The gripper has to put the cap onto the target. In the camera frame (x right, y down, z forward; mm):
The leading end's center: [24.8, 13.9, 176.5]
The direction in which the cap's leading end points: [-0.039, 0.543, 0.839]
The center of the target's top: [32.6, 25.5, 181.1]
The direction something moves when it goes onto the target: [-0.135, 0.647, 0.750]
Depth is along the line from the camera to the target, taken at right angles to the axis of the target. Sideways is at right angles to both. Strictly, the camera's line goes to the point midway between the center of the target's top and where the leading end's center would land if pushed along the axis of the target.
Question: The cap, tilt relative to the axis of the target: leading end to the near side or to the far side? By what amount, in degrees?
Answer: 9° to the far side

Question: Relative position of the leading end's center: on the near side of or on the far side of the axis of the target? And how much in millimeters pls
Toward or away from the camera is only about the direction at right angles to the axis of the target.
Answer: 1.2 mm to the far side

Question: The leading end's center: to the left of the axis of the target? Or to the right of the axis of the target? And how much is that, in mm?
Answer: 10.8 mm left

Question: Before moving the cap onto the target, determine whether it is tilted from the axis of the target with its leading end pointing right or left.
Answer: Right
